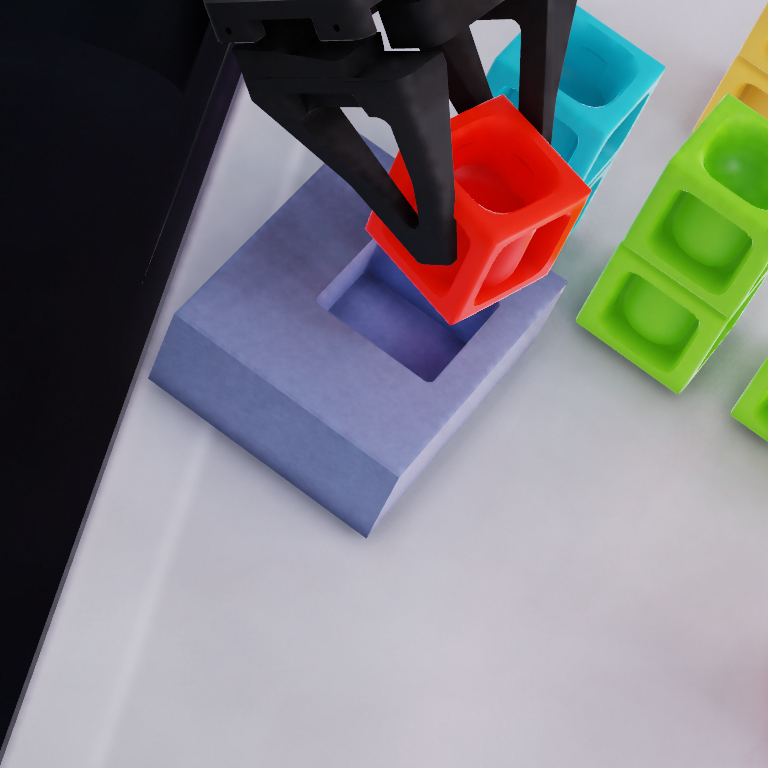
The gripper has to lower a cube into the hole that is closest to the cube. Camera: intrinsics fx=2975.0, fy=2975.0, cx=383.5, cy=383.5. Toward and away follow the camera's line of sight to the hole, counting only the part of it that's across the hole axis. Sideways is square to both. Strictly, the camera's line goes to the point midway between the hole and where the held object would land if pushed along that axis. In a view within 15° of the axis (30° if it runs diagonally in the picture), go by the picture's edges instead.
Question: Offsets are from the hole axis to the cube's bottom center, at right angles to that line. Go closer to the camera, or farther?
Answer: Closer.
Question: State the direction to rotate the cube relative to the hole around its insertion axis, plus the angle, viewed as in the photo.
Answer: counterclockwise, 17°
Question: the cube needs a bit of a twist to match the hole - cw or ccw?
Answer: ccw
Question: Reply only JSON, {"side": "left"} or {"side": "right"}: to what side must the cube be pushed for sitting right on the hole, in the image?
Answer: {"side": "left"}
